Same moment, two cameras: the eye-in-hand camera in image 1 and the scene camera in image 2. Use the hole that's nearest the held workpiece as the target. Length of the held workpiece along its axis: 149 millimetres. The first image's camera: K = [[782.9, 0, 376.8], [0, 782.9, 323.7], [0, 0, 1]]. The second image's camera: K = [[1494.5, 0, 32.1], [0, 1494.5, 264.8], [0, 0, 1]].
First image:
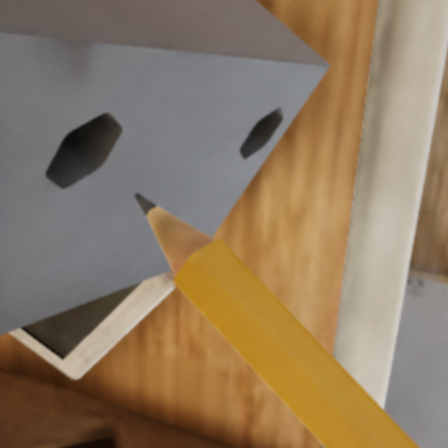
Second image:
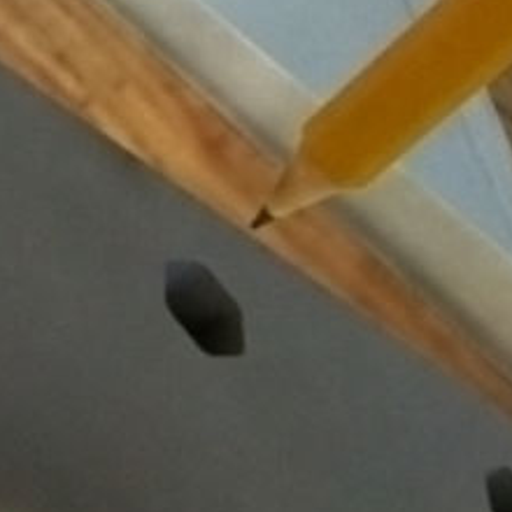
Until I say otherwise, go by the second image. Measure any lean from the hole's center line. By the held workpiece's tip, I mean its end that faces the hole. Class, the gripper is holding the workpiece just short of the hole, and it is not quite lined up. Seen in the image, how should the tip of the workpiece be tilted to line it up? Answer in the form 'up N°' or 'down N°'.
up 6°
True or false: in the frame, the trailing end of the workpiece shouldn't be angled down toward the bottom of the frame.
False
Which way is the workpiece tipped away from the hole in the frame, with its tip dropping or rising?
dropping
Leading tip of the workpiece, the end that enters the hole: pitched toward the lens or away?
Away
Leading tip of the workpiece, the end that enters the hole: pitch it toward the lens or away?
Toward the lens
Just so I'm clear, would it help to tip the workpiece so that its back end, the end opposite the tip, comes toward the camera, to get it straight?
No
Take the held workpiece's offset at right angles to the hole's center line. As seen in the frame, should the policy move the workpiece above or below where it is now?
Below
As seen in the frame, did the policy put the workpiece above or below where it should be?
Above
